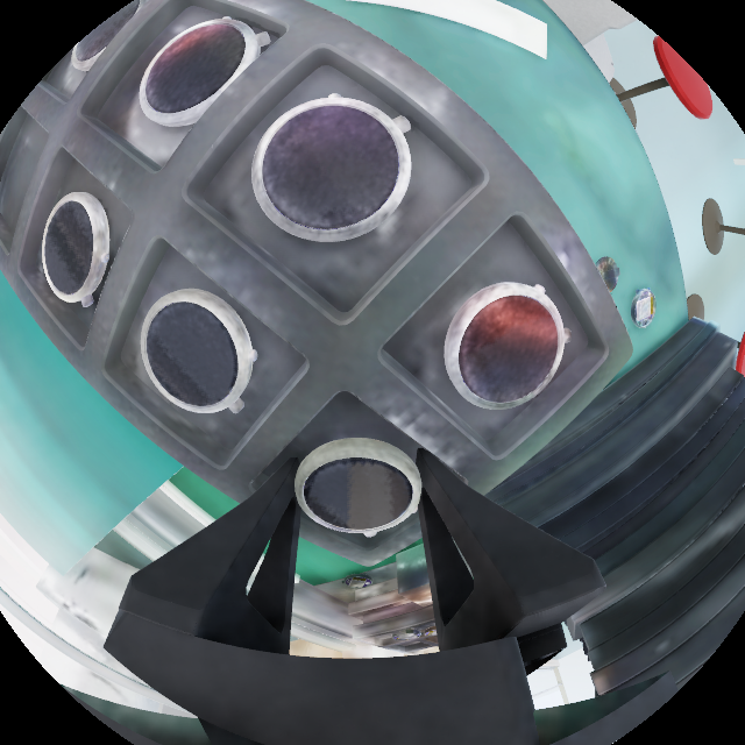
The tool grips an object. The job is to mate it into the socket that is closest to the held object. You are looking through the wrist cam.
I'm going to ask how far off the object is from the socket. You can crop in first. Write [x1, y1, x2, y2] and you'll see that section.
[180, 250, 550, 620]
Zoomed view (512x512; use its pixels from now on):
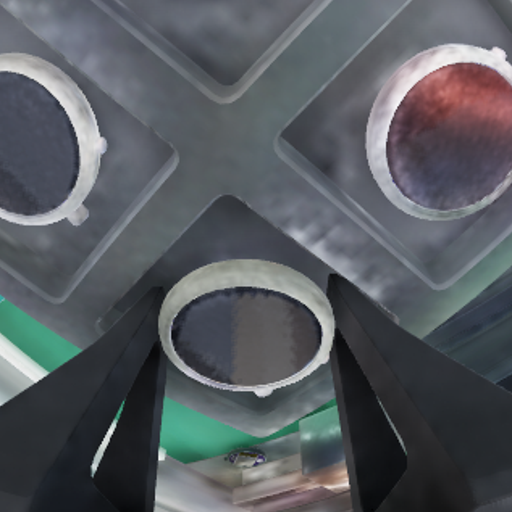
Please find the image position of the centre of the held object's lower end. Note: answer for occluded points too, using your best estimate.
(246, 321)
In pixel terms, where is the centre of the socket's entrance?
(245, 332)
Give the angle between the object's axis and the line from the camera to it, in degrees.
45.0°
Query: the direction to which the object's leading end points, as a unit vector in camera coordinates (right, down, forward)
[-0.03, -0.41, 0.91]
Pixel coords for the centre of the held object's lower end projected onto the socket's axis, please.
(245, 334)
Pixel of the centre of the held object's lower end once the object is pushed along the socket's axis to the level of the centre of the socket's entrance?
(246, 319)
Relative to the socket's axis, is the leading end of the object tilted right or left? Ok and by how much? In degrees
Right, 0.5°
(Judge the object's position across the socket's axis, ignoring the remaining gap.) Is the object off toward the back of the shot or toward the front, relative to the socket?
Toward the front
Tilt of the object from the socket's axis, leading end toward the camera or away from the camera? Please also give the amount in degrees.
Toward, 0.4°
